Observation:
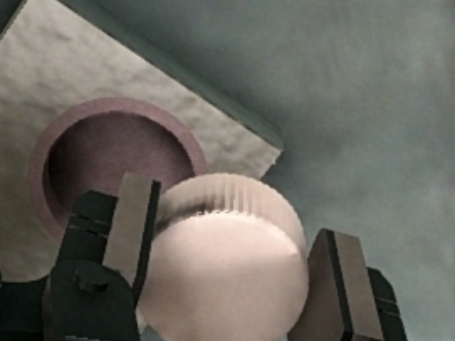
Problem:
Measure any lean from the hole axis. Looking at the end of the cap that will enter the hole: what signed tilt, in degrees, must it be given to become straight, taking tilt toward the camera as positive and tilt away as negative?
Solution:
-5°
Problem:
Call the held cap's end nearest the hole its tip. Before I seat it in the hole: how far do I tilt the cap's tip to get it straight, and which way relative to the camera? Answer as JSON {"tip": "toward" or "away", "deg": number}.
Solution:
{"tip": "away", "deg": 5}
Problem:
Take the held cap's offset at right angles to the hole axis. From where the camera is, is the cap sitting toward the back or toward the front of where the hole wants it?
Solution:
front
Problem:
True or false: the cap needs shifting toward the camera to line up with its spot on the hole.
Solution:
False
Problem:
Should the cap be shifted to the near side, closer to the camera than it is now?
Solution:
No
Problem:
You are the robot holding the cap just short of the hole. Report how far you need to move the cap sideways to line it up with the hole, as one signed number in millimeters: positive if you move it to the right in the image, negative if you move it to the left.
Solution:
-23 mm
